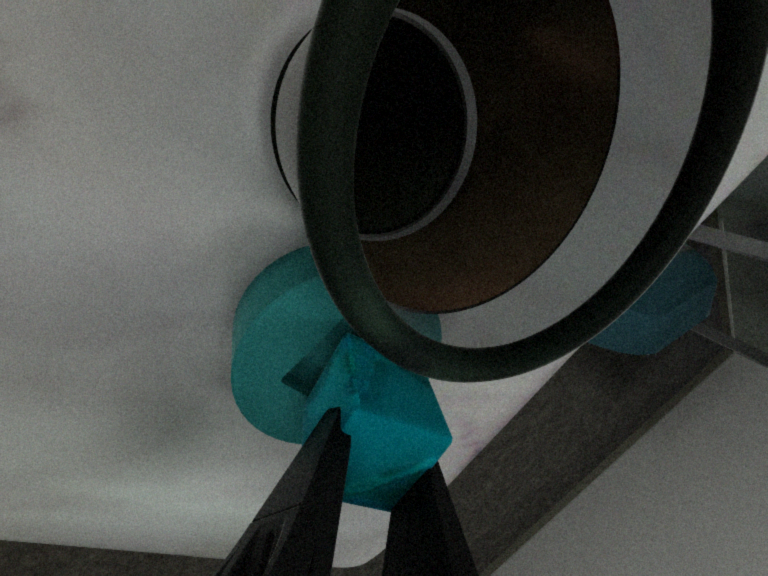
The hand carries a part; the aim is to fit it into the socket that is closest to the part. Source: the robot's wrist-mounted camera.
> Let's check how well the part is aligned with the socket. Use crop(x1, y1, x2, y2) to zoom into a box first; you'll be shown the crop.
crop(230, 270, 480, 520)
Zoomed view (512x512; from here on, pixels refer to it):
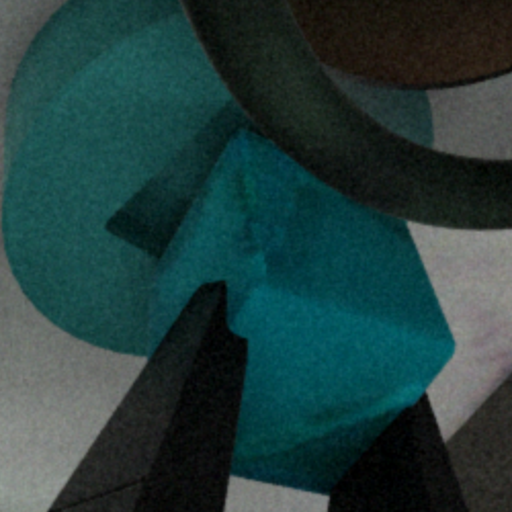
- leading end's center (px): (271, 233)
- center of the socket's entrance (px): (242, 200)
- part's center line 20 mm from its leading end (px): (287, 304)
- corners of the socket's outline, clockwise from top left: (95, 224), (252, 78), (368, 179), (234, 302)
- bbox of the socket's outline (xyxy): [95, 78, 368, 302]
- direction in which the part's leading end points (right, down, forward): [-0.20, -0.39, 0.90]
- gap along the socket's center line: 9 mm
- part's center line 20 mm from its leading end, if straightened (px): (304, 306)
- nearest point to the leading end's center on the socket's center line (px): (254, 228)
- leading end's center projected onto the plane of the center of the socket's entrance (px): (259, 205)
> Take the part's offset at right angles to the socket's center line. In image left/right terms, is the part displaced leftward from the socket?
No
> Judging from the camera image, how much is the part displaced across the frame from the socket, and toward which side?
3 mm toward the right
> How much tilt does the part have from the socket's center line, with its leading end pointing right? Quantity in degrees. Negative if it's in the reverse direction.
8
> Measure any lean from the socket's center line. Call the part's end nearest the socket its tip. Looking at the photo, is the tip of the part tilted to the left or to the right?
To the right.
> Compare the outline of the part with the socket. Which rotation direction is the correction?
Clockwise
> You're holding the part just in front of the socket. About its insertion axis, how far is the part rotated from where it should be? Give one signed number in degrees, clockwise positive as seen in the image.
-18°
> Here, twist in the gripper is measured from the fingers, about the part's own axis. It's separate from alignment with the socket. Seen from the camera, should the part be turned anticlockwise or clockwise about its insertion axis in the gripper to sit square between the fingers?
Clockwise
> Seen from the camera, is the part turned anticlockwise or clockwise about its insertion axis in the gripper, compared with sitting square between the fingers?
Anticlockwise
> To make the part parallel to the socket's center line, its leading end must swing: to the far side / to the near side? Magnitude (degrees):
7° to the near side
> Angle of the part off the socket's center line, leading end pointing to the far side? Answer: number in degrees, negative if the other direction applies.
7
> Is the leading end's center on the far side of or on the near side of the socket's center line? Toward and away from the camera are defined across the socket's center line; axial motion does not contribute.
far side
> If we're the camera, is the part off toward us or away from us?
away from us
